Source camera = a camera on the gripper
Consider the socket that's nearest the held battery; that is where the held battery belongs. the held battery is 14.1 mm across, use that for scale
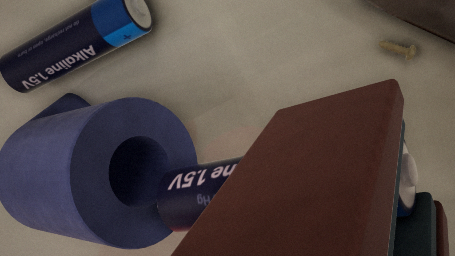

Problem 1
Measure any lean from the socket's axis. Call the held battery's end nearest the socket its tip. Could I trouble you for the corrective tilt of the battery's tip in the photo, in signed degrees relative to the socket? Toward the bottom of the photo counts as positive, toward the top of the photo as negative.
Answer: -8°
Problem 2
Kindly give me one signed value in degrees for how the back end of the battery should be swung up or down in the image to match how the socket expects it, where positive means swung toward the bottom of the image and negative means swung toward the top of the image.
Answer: +8°
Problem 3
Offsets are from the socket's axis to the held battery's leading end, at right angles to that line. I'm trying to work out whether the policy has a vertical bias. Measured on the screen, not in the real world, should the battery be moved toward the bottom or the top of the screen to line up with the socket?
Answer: Top
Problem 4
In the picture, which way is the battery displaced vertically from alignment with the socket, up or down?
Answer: Down
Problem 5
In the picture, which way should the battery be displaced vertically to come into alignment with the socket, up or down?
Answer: Up
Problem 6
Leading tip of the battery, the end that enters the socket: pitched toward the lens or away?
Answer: Toward the lens
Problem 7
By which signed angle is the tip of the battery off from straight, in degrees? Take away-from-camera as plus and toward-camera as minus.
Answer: -9°
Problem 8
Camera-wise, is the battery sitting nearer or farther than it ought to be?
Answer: farther
